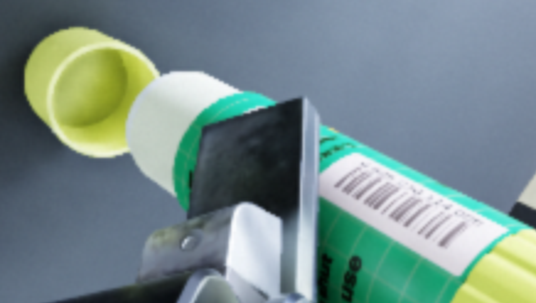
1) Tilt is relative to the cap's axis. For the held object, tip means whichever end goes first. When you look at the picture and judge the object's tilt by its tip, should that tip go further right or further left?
The tip should go further right.

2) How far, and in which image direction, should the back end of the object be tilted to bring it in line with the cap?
10° to the left

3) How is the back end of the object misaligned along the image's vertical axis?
Tilted down

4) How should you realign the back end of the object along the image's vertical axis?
Tilt it up

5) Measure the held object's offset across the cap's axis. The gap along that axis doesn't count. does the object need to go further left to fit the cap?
yes
